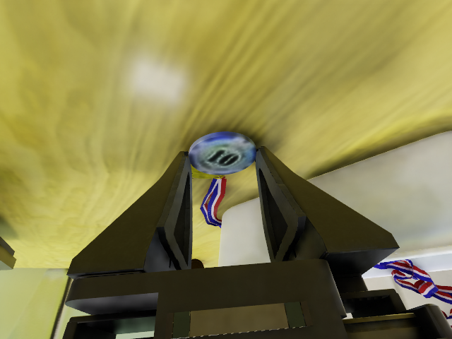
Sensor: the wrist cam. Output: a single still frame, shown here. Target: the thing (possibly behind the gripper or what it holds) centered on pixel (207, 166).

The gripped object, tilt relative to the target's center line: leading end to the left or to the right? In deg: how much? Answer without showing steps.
Left, 0.8 degrees
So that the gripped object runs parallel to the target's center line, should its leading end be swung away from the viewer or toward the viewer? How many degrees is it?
Toward, 1.1 degrees
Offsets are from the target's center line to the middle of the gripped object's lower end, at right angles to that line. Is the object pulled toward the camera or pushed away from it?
pulled
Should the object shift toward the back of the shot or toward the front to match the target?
Toward the back
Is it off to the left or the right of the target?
right
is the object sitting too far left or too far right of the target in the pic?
too far right
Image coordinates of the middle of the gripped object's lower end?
(222, 153)
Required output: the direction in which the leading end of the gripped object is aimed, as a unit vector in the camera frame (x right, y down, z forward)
[-0.08, -0.85, 0.52]
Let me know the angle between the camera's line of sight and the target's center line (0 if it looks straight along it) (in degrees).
58.8 degrees
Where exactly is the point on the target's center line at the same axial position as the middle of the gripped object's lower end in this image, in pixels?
(207, 168)
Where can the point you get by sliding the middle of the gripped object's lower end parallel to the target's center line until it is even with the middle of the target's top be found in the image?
(222, 151)
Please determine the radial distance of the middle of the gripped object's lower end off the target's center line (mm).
19.4 mm
